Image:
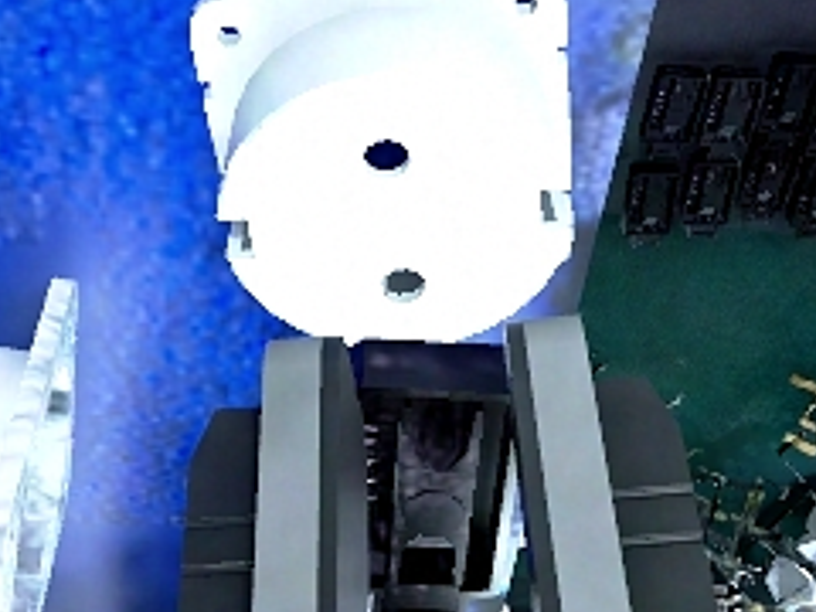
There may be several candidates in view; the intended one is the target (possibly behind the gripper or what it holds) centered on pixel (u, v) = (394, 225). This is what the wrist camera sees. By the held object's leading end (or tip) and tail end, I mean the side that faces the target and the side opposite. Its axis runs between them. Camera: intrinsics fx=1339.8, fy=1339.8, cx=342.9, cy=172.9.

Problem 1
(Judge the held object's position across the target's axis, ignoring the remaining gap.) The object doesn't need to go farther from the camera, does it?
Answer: No, it doesn't.

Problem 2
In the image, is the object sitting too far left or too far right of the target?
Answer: Right

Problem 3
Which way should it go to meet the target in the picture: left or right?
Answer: Left

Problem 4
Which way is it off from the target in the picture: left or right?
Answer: Right

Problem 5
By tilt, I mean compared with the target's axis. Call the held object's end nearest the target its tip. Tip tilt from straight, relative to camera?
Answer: 5° away from the camera.
